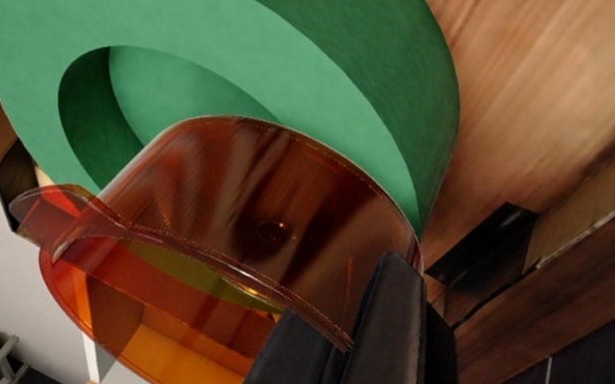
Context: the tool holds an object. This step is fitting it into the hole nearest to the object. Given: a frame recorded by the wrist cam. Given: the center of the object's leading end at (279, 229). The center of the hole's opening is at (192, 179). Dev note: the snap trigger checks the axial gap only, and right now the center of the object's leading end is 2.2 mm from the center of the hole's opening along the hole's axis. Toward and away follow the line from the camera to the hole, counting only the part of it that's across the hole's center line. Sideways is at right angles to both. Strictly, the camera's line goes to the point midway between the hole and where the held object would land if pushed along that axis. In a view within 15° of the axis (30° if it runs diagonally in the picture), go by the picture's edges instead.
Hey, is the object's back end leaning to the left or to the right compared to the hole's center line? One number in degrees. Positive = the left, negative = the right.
-1
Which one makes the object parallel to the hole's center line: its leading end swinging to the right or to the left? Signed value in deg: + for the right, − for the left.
1
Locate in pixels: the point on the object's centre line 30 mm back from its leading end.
(226, 324)
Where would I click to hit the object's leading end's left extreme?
(152, 148)
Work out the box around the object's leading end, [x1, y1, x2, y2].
[150, 111, 423, 316]
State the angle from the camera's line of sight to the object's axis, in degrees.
57°
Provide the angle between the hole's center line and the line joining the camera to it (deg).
58°
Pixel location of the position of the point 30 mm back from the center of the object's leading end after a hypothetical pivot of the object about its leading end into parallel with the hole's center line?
(225, 323)
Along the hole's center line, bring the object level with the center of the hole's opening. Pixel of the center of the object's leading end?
(283, 222)
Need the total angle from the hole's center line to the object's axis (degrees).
1°
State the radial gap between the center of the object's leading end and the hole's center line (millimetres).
27.4 mm
